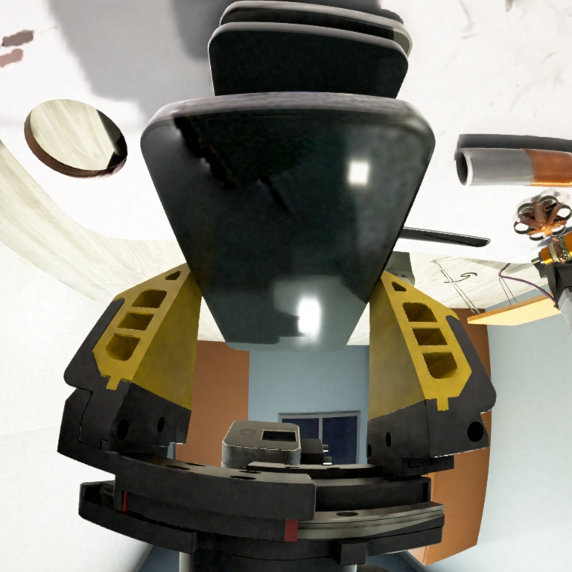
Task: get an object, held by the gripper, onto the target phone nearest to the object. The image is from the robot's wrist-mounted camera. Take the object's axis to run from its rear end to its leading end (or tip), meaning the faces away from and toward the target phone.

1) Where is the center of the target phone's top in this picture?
(295, 174)

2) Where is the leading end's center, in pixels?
(286, 268)

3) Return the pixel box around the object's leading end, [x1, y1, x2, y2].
[146, 100, 429, 336]

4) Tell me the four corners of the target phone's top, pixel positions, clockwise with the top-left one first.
(204, 33), (417, 54), (333, 242), (238, 239)

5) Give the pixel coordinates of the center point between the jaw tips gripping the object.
(286, 272)

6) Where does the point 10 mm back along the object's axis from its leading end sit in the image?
(285, 288)

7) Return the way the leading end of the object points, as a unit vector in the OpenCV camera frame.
[0.03, -0.85, 0.52]

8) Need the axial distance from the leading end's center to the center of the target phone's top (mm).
54.7 mm

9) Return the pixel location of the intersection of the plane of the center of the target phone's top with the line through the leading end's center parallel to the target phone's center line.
(287, 168)

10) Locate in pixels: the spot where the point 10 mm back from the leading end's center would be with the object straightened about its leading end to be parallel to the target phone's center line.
(285, 290)

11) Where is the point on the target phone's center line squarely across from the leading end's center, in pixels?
(295, 271)

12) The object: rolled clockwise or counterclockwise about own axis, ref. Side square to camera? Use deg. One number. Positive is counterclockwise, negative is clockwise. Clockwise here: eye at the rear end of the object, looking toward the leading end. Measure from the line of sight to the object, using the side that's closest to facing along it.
+1

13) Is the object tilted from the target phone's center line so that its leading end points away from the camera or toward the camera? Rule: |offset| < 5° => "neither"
Away

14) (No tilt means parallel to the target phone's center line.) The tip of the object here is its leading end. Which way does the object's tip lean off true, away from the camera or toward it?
Away

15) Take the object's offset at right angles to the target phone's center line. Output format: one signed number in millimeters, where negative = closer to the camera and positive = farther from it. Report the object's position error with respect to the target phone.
-4.5

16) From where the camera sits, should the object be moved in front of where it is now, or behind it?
behind

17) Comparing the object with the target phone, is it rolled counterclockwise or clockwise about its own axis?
Counterclockwise

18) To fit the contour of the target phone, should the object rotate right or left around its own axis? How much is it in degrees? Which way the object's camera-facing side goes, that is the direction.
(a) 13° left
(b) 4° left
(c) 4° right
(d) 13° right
c

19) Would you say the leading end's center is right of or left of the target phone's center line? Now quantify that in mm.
Left, 3.9 mm

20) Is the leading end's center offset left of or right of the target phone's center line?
Left

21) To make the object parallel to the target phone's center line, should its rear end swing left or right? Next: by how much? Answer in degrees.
Right, 1°
